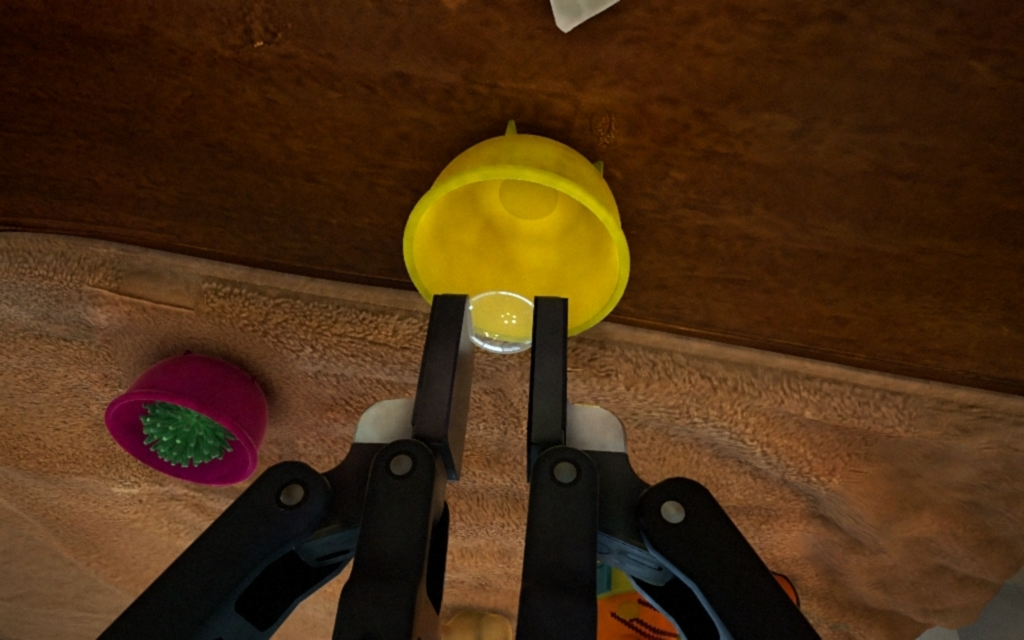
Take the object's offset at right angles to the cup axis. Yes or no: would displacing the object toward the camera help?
No
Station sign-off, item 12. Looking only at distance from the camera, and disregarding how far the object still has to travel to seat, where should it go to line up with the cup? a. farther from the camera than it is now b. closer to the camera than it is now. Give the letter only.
a
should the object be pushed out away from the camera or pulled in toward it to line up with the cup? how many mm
pushed out away from the camera, 4.9 mm
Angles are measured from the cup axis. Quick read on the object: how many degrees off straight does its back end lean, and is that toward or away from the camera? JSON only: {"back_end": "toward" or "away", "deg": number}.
{"back_end": "away", "deg": 3.1}
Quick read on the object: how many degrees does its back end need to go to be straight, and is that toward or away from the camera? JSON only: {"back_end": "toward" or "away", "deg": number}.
{"back_end": "toward", "deg": 3.1}
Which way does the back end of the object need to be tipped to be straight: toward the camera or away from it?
The back end needs to be tipped toward the camera.
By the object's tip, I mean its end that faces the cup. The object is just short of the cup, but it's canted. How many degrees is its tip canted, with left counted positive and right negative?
+4.4°
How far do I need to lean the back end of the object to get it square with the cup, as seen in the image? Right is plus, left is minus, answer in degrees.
-4.4°
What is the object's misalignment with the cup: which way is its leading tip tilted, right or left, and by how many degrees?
Left, 4.4 degrees
